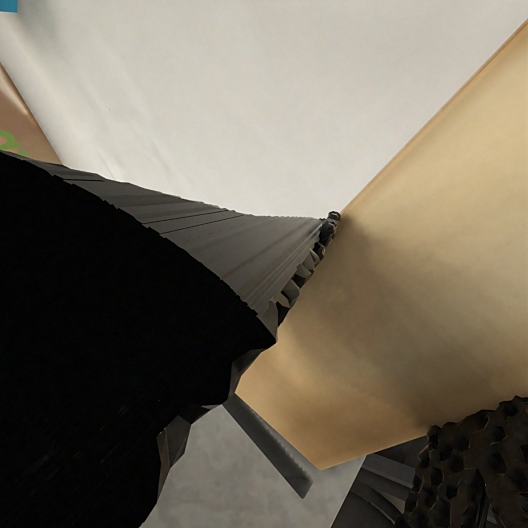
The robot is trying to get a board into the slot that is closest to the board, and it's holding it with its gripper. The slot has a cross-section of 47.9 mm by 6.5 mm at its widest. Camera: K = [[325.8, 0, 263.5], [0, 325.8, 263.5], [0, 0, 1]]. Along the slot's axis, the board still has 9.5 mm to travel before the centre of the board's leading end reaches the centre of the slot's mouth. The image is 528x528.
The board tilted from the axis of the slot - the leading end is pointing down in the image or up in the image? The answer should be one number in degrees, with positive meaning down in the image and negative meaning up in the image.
11
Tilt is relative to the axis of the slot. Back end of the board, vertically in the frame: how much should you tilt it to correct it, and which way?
11°, down
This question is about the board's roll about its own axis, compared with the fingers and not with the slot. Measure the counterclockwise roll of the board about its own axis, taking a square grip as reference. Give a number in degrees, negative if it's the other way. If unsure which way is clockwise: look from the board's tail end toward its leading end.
1
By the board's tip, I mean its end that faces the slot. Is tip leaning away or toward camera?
toward
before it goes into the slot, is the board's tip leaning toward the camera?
yes
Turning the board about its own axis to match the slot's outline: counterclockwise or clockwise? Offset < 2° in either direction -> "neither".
clockwise
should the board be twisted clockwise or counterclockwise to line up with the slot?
clockwise
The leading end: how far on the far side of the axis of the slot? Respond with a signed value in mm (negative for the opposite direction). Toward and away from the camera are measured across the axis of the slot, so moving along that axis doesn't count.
-1.4
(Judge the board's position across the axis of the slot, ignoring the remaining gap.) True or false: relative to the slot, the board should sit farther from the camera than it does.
True
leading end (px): (262, 408)
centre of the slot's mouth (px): (256, 429)
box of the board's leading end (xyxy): [197, 347, 325, 472]
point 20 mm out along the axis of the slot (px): (287, 425)
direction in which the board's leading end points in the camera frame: [-0.53, 0.60, 0.61]
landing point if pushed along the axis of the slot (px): (250, 411)
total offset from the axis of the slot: 5.6 mm
